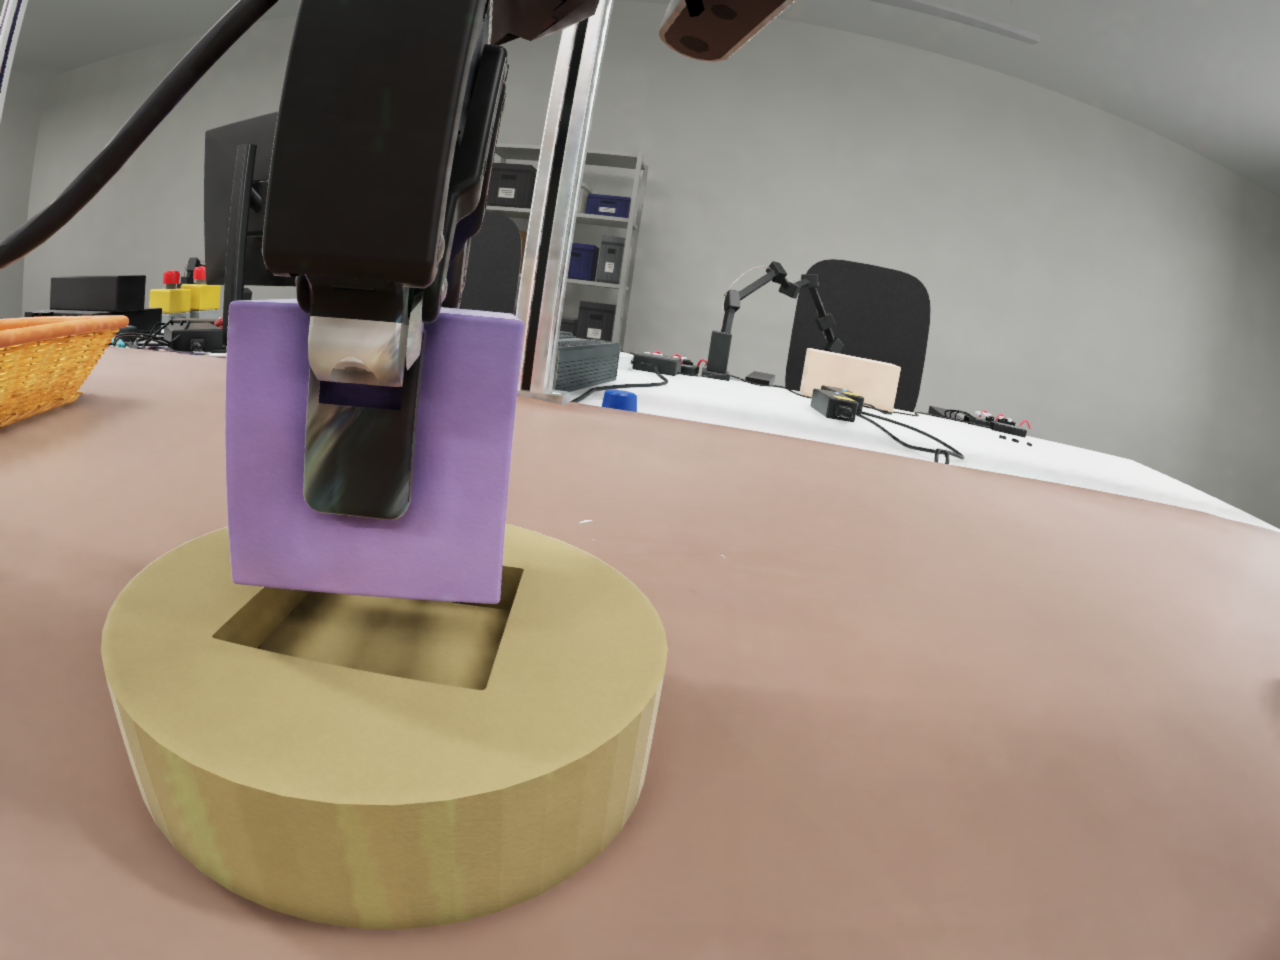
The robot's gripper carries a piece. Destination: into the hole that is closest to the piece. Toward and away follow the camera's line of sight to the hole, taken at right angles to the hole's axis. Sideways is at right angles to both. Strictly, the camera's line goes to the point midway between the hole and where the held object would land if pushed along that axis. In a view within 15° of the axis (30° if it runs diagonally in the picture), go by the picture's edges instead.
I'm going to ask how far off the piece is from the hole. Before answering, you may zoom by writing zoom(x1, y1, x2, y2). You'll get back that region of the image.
zoom(10, 270, 560, 820)
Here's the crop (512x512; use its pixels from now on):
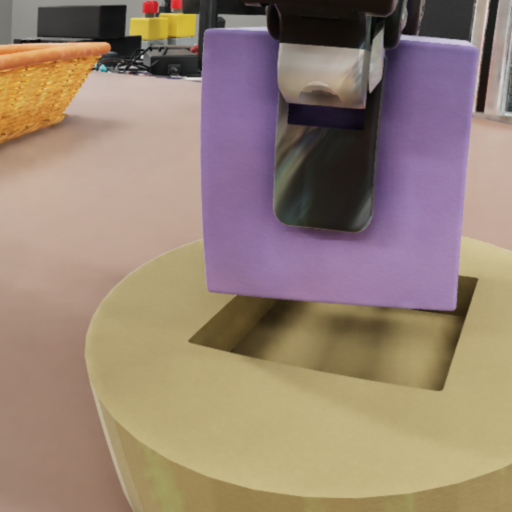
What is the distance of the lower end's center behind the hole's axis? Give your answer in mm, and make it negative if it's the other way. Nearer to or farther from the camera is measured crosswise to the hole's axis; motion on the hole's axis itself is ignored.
5
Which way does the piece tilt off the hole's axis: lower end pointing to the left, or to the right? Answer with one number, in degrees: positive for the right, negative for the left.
0
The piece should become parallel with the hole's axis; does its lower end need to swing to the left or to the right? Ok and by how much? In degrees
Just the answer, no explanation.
0 degrees
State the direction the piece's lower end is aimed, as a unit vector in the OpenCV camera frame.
[-0.13, 0.96, 0.24]
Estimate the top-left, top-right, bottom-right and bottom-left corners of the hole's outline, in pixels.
(186, 341), (286, 250), (478, 277), (442, 391)
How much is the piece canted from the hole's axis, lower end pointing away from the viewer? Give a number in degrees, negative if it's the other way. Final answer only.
-1
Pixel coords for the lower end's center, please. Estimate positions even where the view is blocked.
(344, 257)
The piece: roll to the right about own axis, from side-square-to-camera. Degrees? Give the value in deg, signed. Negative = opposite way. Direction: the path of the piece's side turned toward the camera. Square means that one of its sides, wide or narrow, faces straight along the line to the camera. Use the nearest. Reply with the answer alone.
-8
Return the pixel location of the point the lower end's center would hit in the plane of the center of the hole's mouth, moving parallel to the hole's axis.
(345, 300)
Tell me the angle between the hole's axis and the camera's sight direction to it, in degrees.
63
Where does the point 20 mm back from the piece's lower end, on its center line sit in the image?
(346, 187)
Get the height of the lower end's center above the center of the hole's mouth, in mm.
13
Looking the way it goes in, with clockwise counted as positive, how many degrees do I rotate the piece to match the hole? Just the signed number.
+11
